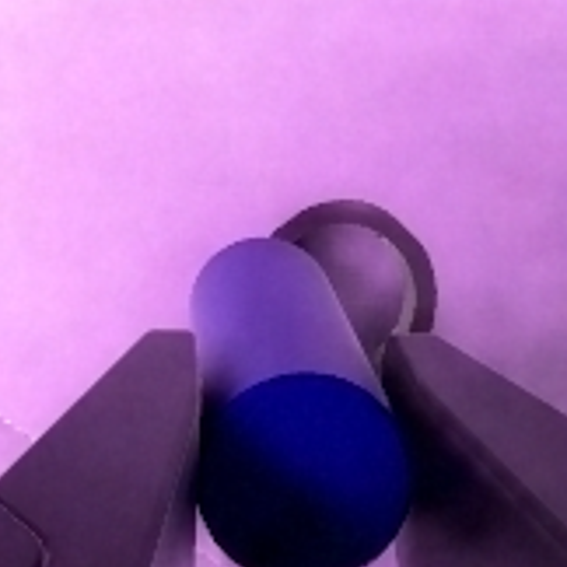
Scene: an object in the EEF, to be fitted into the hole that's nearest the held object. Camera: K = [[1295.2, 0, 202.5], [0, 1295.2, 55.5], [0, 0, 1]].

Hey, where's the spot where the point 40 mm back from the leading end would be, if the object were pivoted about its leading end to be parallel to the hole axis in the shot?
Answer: (297, 358)

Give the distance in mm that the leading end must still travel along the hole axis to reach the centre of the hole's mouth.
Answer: Hard to tell when looking along the axis: about 0 to 17 mm. A side view would settle it.

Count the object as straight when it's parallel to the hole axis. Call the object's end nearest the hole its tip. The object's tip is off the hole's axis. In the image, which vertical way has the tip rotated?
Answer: Up

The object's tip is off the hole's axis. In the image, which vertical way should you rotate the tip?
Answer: Down

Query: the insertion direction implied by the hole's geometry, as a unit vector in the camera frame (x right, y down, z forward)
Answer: [-0.03, 0.09, 1.00]

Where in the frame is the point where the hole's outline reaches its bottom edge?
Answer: (344, 373)

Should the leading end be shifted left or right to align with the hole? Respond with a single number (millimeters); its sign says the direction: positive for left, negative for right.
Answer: -10

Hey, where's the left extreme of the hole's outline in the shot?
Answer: (269, 297)

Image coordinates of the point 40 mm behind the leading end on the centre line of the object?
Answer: (294, 436)

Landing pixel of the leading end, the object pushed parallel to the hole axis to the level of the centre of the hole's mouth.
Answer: (257, 302)

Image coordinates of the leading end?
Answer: (261, 308)

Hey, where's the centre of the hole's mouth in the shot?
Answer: (343, 297)
